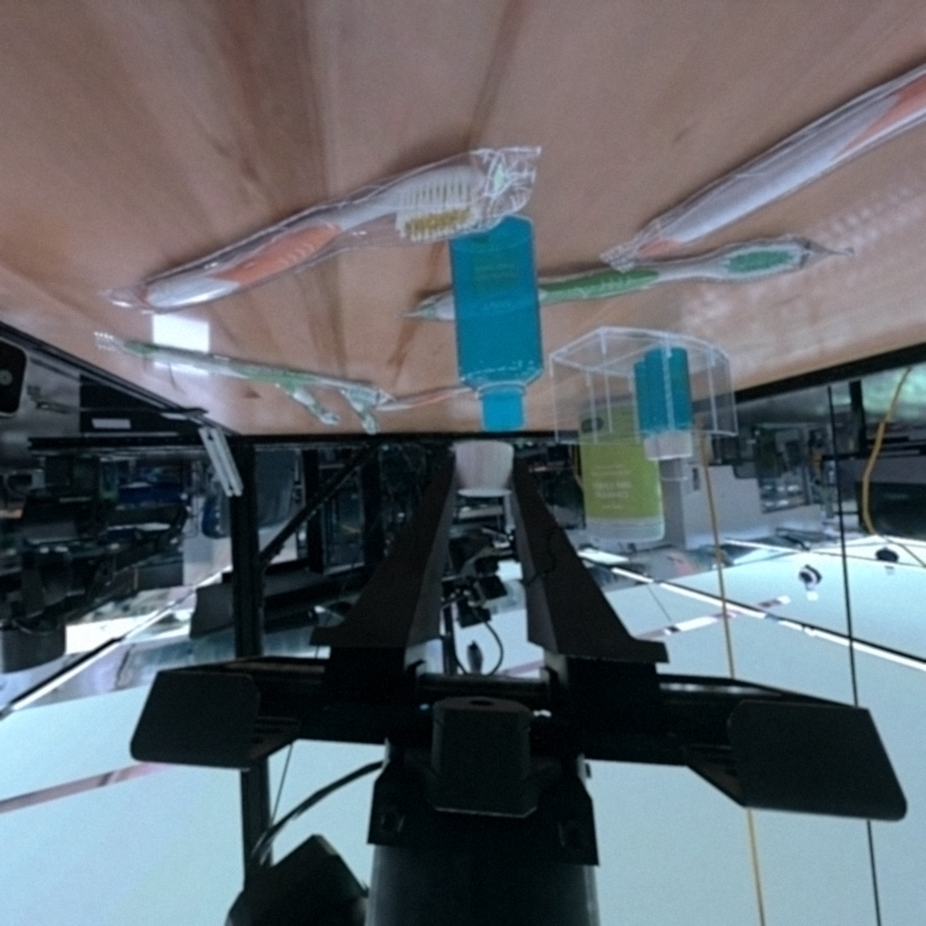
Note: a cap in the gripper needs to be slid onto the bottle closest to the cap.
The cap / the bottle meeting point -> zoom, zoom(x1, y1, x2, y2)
zoom(380, 380, 530, 530)
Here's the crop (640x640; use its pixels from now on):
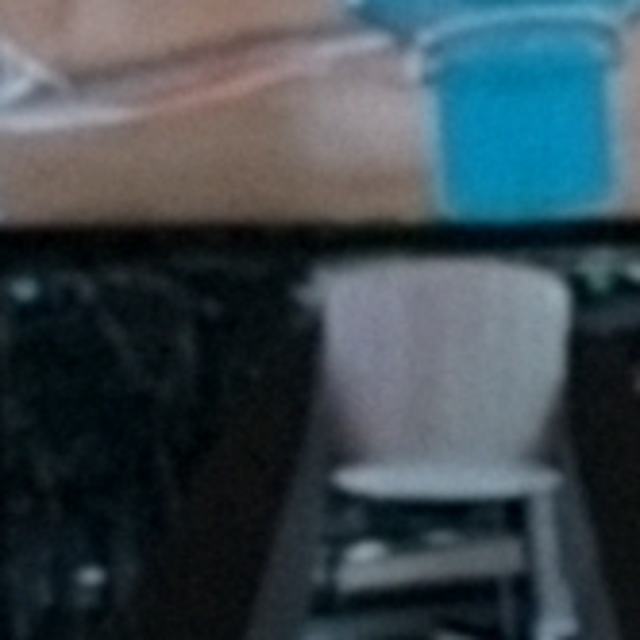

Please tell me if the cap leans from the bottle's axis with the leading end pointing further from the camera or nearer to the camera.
further

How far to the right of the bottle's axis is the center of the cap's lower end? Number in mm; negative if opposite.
-9

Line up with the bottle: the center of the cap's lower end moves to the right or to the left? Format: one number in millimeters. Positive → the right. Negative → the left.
9

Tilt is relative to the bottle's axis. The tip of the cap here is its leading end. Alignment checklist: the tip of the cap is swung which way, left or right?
right

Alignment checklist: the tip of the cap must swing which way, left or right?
left

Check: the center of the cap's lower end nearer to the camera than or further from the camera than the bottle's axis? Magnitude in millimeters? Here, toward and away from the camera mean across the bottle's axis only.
Hard to tell from this view: somewhere between 8 mm nearer and 3 mm further. I'd look again from closer, or from another side.
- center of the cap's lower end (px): [445, 294]
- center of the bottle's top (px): [529, 204]
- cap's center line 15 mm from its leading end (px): [446, 447]
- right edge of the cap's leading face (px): [566, 291]
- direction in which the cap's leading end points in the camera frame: [0.01, -0.98, 0.22]
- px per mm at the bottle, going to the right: 10.2
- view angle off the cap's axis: 75°
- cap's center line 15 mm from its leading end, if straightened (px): [456, 448]
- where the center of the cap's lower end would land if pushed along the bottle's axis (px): [439, 207]
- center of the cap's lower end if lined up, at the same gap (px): [535, 290]
